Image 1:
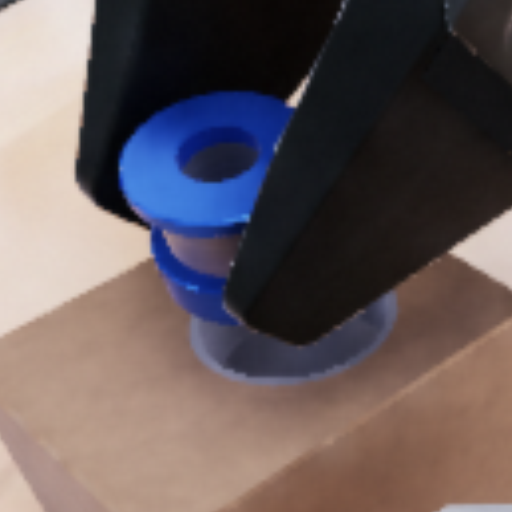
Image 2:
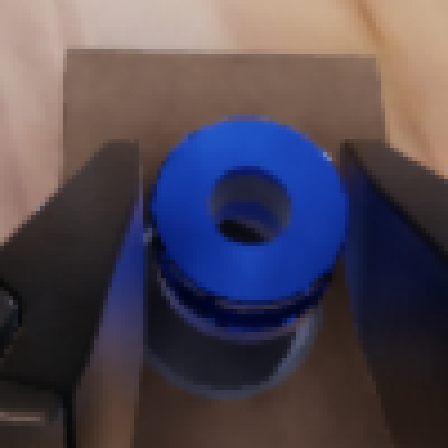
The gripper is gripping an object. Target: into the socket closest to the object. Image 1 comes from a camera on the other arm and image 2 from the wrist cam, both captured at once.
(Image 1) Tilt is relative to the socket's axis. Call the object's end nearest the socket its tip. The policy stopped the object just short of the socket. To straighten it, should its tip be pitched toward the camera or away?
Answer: Its tip should be pitched toward the camera.
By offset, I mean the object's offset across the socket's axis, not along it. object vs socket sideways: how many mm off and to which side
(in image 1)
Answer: 2.6 mm, left
